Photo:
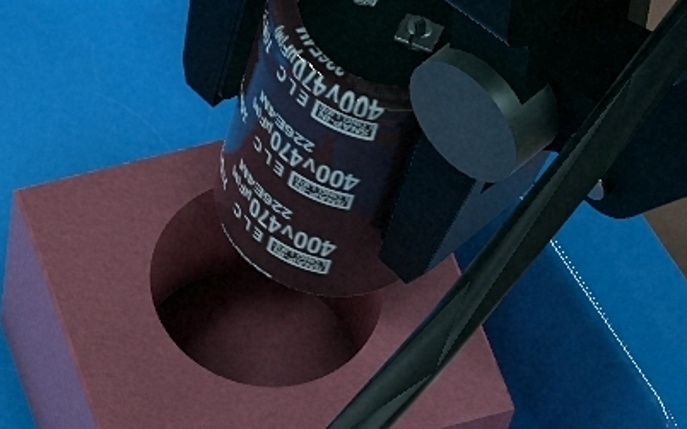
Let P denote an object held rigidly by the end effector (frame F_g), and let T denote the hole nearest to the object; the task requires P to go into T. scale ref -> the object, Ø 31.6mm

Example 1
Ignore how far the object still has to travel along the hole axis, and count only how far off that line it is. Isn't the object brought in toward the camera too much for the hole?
No
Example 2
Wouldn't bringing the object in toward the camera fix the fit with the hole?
Yes
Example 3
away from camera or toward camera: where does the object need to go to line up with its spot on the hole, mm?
toward camera, 12.2 mm
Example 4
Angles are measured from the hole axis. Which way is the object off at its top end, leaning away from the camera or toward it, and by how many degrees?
Away from the camera, 4.9°
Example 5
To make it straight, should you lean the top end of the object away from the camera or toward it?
toward
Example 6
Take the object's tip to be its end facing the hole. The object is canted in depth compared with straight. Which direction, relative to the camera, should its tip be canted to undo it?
Away from the camera
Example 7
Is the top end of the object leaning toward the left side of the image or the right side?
Right side
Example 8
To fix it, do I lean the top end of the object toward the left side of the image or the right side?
Left side
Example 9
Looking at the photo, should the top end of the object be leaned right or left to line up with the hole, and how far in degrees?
Left, 3.0°
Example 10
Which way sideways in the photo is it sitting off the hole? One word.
right
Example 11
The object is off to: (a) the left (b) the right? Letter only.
b
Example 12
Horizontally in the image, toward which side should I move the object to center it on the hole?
The left.
